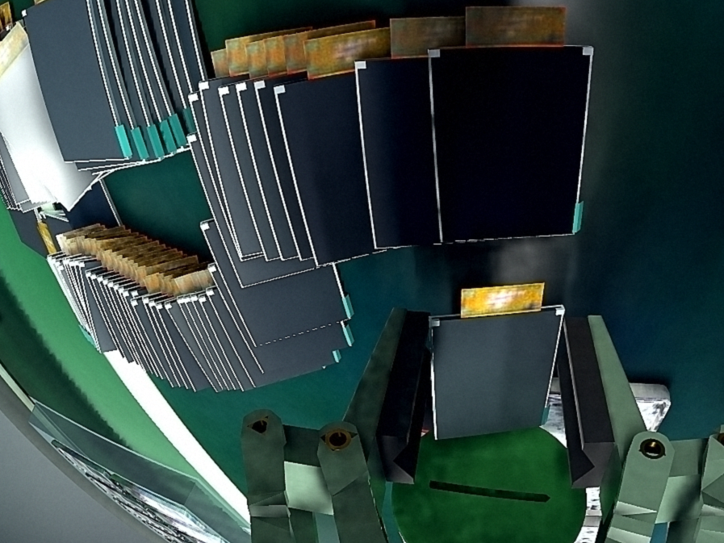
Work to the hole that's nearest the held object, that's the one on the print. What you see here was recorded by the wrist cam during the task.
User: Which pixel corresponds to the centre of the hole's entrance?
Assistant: (489, 492)
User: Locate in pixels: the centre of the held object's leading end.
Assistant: (491, 432)
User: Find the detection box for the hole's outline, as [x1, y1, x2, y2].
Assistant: [429, 481, 550, 502]
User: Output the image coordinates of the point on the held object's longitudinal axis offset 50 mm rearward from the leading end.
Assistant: (497, 339)
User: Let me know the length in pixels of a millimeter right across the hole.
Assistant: 2.7
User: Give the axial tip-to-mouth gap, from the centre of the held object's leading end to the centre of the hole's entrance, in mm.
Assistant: 6.3 mm
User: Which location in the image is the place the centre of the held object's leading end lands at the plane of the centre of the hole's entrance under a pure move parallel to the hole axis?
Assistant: (491, 439)
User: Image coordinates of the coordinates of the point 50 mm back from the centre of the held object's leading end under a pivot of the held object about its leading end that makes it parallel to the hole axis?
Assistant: (495, 352)
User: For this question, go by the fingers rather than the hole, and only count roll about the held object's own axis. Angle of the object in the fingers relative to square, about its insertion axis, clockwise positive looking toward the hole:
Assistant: -12.9°
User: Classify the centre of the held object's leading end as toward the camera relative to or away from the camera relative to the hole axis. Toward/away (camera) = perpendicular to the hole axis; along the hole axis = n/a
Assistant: Away
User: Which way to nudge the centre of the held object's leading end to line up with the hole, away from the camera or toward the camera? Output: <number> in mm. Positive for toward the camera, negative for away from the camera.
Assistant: 23.6
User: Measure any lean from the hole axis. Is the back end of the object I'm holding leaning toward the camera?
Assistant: No.
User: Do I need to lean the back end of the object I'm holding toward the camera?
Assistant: Yes.
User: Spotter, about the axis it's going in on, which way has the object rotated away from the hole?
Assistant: Counterclockwise
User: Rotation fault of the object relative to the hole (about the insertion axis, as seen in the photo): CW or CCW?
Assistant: CCW
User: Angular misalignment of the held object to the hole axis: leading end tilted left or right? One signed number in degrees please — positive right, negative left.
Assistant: -0.5
